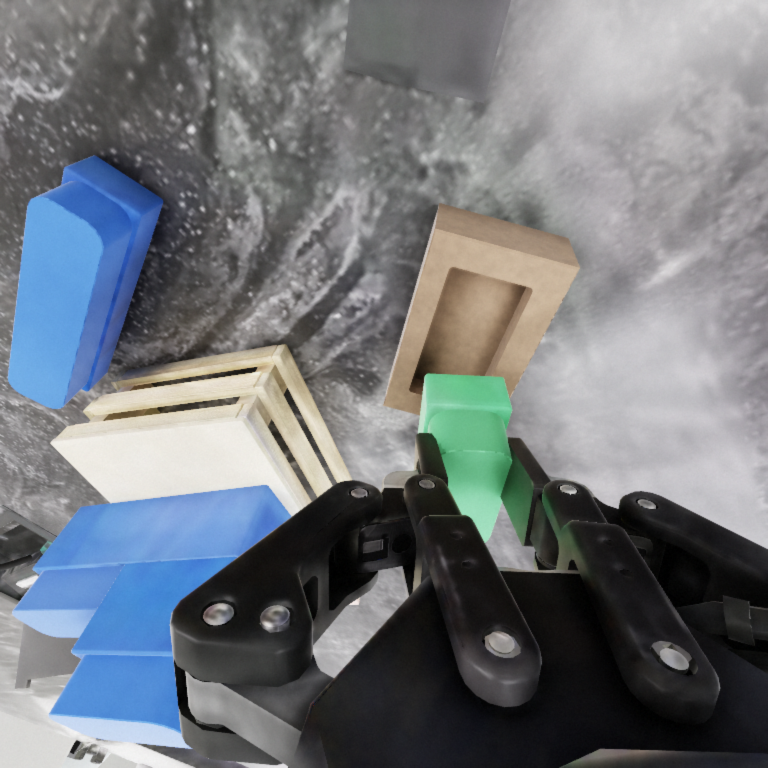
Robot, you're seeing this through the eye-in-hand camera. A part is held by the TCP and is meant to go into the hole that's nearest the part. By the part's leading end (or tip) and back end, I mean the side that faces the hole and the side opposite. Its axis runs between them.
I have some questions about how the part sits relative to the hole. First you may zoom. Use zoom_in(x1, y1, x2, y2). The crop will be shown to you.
zoom_in(290, 200, 700, 610)
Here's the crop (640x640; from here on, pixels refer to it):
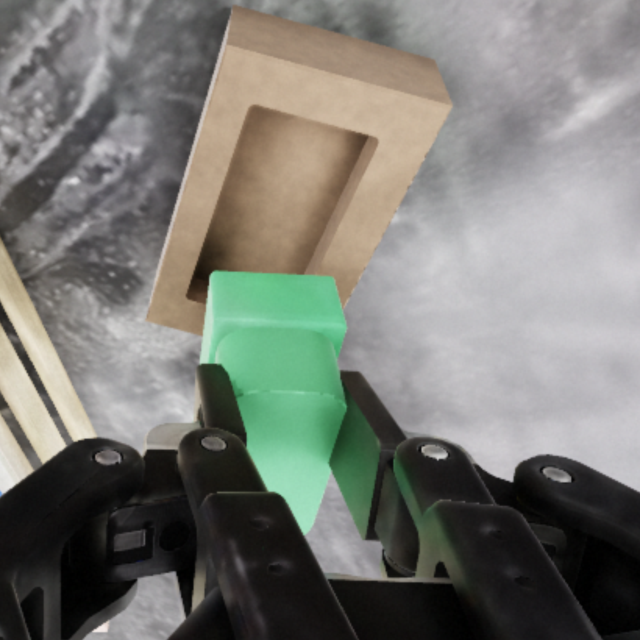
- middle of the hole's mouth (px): (272, 227)
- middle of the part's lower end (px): (256, 359)
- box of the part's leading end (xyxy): [191, 269, 335, 433]
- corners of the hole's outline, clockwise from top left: (249, 103), (381, 138), (290, 326), (184, 298)
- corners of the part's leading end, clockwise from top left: (210, 269), (335, 275), (293, 433), (191, 428)
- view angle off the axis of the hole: 34°
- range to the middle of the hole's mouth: 19.5 cm
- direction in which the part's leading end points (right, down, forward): [0.03, -0.65, 0.76]

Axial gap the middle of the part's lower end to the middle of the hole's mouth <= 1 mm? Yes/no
no
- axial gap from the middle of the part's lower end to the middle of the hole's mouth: 15.5 mm
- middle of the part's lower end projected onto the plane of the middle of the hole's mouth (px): (258, 323)

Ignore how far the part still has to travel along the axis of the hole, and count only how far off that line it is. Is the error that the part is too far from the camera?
Yes

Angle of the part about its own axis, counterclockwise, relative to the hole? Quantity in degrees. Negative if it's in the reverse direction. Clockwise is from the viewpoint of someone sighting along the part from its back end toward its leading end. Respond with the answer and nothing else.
+10

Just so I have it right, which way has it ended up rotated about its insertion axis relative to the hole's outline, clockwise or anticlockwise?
Anticlockwise

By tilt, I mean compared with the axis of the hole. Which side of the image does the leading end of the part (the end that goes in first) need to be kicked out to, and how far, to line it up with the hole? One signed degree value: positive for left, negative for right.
-7°

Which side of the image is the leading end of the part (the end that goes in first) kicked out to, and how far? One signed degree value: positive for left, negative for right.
7°

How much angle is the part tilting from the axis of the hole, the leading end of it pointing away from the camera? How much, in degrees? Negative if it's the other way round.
-1

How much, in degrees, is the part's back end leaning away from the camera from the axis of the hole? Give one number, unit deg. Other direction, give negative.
+1

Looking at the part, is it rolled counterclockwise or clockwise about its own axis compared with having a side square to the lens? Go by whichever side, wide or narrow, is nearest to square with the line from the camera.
clockwise

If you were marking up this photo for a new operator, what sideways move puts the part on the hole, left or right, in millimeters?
Right, 2.8 mm

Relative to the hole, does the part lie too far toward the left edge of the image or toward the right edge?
It lies too far toward the left edge.
